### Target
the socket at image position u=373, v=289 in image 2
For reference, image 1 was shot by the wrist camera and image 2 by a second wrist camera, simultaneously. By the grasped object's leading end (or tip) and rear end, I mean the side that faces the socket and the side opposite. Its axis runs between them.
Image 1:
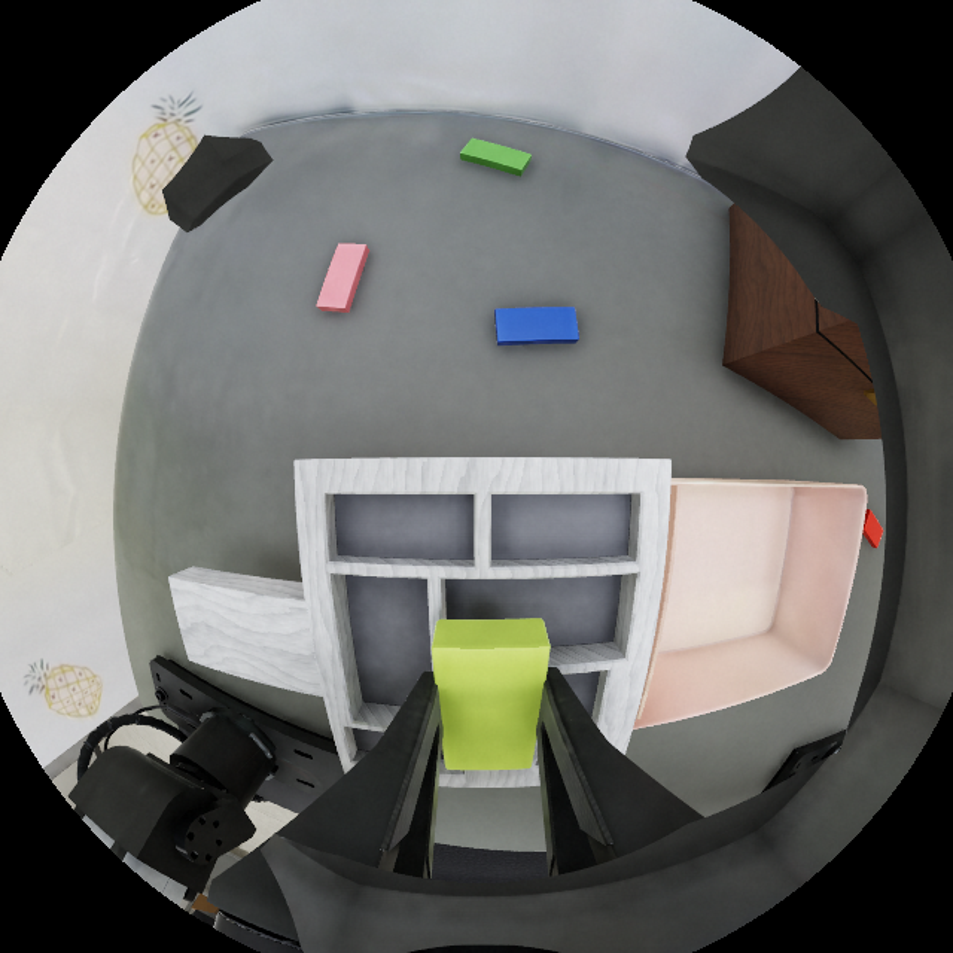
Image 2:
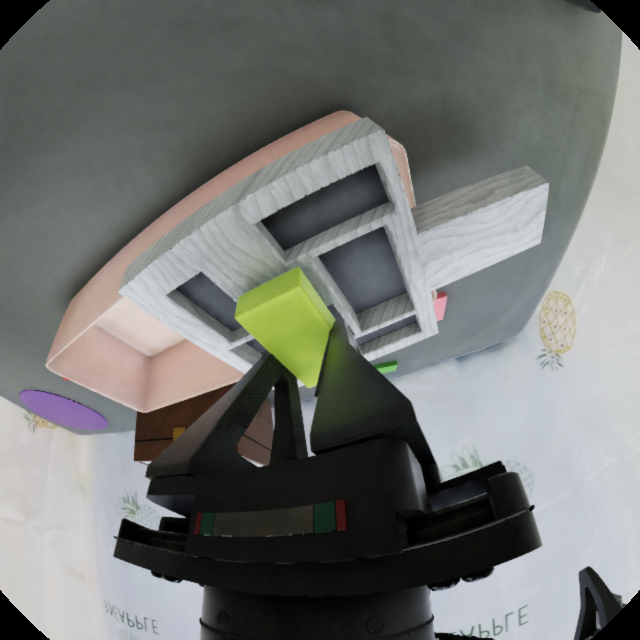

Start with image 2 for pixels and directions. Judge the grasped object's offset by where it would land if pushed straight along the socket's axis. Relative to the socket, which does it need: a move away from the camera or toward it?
toward
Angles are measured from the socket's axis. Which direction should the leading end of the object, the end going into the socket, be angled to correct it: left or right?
left
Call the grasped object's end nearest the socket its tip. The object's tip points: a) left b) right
b
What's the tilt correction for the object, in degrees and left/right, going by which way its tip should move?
2° left
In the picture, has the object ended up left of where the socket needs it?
Yes
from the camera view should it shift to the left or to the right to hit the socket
to the right
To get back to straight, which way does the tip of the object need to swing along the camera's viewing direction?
Toward the camera
